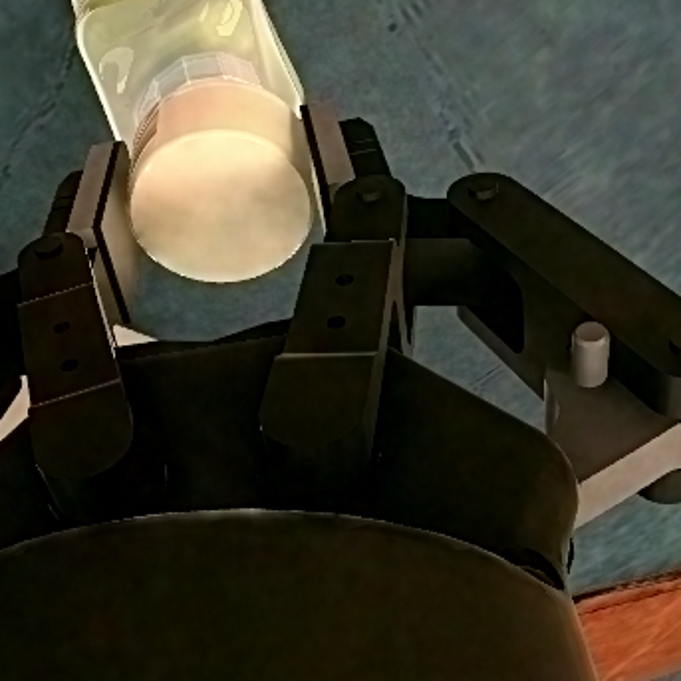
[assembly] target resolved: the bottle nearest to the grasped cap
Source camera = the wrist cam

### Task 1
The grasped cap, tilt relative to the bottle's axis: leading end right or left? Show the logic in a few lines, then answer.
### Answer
Leading end at (221, 159)
20 mm back along its center line: (220, 213)
If it were straight, that would be at (233, 202)
The difference has a component of 15.4 px left
At about 5.08 px/mm, that's 15.4 / 5.08 = 3.0 mm
Its rear end leans asin(3.0 / 20) = 9° that way, so its leading end points right
Final answer: Right

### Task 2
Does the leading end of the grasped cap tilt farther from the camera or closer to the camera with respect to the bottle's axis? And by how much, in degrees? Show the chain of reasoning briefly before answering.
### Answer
Leading end at (221, 159)
20 mm back along its center line: (220, 213)
If it were straight, that would be at (233, 202)
The difference has a component of 7.2 px farther from the camera
At about 4.41 px/mm, that's 7.2 / 4.41 = 1.6 mm
Its rear end leans asin(1.6 / 20) = 5° that way, so its leading end points closer to the camera
Final answer: 5° closer

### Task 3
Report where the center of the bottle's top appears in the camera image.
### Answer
(216, 144)

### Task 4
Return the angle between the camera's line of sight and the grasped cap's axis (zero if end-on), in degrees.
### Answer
32

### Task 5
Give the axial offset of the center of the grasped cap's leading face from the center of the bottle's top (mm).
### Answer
7.0

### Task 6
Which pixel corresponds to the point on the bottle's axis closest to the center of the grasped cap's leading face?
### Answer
(220, 158)

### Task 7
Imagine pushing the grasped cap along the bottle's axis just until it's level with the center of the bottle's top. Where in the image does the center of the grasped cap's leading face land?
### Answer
(217, 145)
